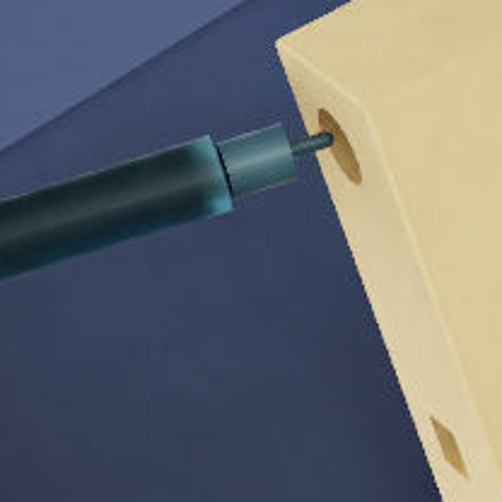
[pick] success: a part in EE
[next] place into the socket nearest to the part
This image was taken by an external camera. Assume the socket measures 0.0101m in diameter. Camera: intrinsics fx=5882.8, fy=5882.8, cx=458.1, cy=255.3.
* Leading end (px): [334, 136]
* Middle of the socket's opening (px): [339, 146]
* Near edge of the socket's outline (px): [349, 141]
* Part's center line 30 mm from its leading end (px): [88, 214]
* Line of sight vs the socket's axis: 76 degrees
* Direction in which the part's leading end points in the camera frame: [0.95, -0.30, 0.10]
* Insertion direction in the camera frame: [0.85, -0.45, 0.26]
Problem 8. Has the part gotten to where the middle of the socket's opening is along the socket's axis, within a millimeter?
Yes
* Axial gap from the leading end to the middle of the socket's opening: 0 mm
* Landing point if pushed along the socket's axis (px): [337, 135]
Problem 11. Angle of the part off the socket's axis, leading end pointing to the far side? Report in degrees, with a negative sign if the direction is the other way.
-9
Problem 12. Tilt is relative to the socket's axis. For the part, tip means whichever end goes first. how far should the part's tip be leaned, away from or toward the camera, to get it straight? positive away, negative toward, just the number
+9°
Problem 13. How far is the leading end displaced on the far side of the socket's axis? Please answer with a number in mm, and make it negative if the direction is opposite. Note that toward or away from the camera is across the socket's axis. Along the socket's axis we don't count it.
-1
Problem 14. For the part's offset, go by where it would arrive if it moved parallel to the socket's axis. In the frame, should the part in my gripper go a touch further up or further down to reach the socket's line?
down
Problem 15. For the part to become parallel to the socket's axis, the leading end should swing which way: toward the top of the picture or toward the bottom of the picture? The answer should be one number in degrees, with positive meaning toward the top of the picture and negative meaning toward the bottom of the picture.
10
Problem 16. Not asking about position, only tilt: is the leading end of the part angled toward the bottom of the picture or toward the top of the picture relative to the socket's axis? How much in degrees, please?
Down, 10 degrees
